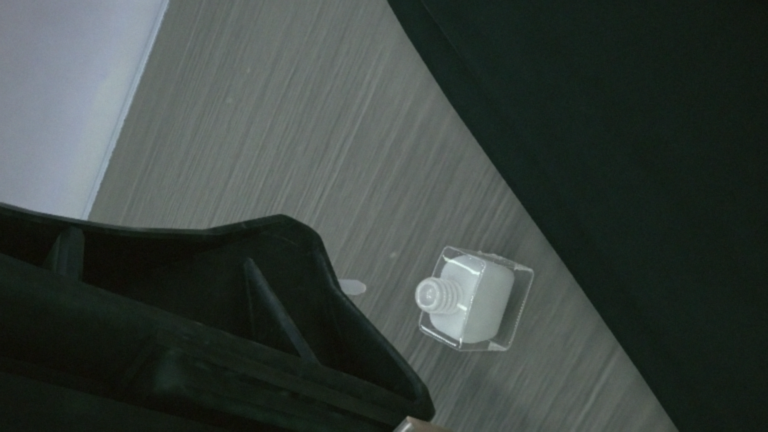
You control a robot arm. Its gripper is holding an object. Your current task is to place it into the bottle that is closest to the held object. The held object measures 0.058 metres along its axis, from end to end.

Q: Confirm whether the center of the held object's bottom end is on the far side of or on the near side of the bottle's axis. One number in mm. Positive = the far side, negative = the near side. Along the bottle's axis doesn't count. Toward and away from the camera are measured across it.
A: -3
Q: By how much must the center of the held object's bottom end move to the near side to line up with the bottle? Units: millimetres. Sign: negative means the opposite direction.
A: -3
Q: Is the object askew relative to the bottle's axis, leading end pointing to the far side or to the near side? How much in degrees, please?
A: 3 degrees to the far side
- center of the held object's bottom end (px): (363, 288)
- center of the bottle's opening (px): (426, 294)
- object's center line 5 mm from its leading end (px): (351, 287)
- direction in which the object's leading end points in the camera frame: [0.64, 0.14, 0.76]
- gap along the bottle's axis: 33 mm
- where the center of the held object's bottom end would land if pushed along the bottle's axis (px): (433, 294)
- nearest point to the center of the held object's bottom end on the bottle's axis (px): (355, 288)
